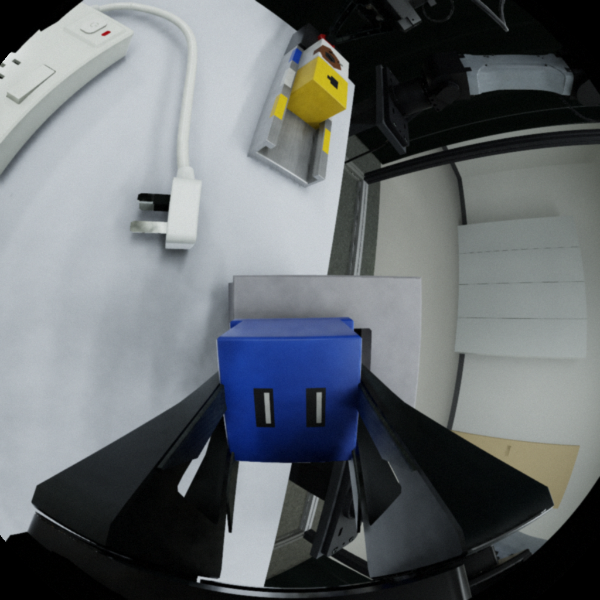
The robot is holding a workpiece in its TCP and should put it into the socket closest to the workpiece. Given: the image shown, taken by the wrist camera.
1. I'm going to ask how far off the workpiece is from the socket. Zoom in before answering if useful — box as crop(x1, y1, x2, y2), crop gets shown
crop(130, 180, 430, 480)
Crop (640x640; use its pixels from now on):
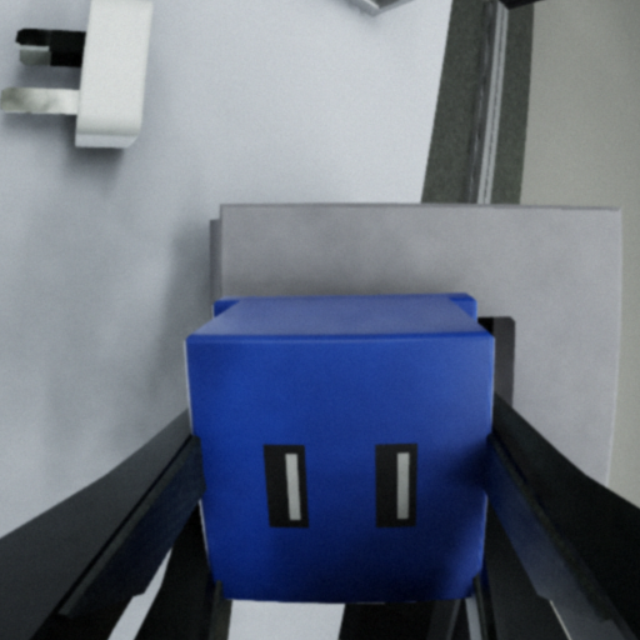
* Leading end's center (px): (346, 397)
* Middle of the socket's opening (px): (392, 422)
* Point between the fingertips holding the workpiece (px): (344, 419)
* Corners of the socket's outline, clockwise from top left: (267, 317), (515, 316), (505, 510), (273, 514)
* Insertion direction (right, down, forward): [-0.01, 0.00, 1.00]
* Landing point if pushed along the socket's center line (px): (346, 394)
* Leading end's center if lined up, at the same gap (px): (393, 425)

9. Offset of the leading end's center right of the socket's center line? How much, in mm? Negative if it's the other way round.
-9.6

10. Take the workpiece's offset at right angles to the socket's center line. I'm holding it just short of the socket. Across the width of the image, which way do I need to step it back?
To the right.

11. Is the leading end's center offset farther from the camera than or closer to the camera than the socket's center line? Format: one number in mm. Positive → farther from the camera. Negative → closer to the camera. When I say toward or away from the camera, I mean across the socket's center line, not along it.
-7.5

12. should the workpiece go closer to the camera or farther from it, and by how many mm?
farther from the camera, 7.5 mm

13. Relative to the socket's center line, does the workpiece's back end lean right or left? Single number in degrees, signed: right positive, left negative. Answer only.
-1

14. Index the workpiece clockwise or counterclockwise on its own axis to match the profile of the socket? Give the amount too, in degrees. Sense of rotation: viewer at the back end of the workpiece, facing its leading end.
1° clockwise

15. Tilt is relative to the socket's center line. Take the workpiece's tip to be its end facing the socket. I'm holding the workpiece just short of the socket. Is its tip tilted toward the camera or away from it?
Toward the camera.

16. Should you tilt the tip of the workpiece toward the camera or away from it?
away
